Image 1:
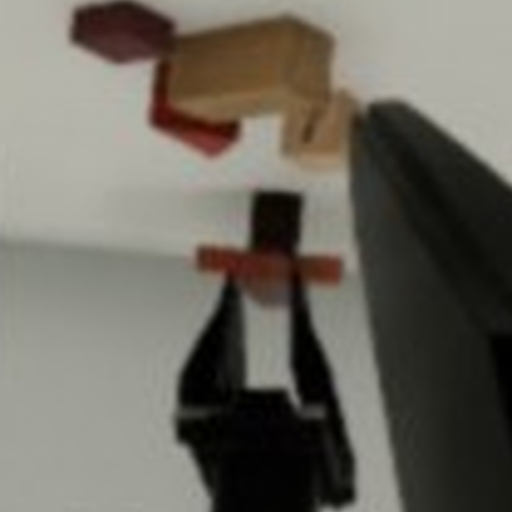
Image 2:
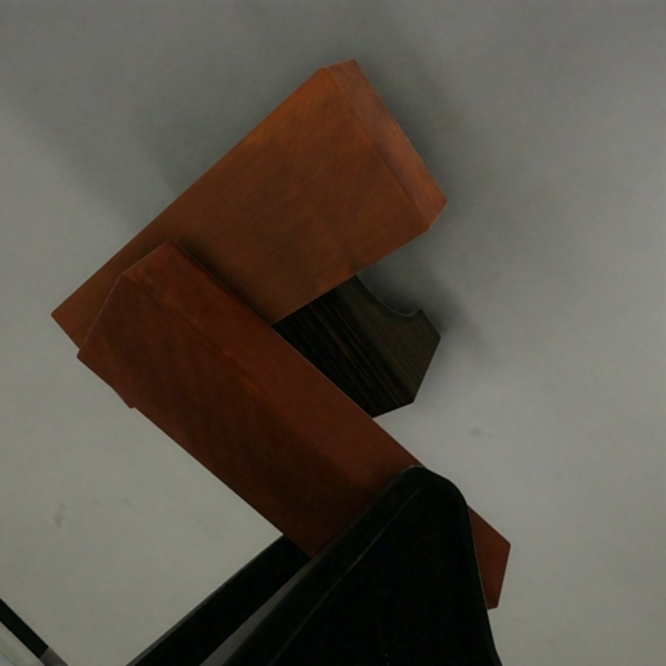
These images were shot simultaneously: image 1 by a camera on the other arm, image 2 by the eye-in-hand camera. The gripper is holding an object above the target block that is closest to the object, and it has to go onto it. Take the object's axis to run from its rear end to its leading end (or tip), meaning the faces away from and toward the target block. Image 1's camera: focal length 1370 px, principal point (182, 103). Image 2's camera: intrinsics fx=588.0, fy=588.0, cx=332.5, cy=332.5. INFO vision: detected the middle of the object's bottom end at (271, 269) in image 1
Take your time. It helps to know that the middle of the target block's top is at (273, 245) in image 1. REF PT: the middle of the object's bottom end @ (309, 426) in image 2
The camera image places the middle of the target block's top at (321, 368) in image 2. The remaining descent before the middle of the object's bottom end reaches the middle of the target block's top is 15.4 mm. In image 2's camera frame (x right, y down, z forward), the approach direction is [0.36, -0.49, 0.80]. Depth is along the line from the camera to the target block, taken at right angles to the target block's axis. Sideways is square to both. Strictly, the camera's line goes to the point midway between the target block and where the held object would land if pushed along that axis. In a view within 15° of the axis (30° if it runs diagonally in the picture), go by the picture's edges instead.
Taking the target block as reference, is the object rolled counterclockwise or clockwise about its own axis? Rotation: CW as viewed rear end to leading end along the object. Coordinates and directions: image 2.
Counterclockwise

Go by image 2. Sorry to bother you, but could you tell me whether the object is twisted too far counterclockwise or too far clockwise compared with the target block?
Counterclockwise

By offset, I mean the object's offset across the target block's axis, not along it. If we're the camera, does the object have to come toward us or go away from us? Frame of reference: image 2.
toward us

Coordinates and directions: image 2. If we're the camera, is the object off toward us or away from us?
away from us

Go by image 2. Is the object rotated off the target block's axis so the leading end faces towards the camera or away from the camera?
Towards
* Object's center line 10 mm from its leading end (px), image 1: (271, 286)
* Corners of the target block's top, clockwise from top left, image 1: (249, 237), (300, 242), (297, 252), (247, 248)
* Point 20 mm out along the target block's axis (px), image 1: (271, 279)
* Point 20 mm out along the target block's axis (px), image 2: (283, 421)
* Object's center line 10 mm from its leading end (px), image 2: (287, 460)
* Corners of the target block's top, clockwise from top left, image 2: (232, 333), (325, 278), (416, 404), (317, 442)
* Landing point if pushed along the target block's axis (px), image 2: (336, 384)
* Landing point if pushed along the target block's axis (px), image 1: (273, 243)
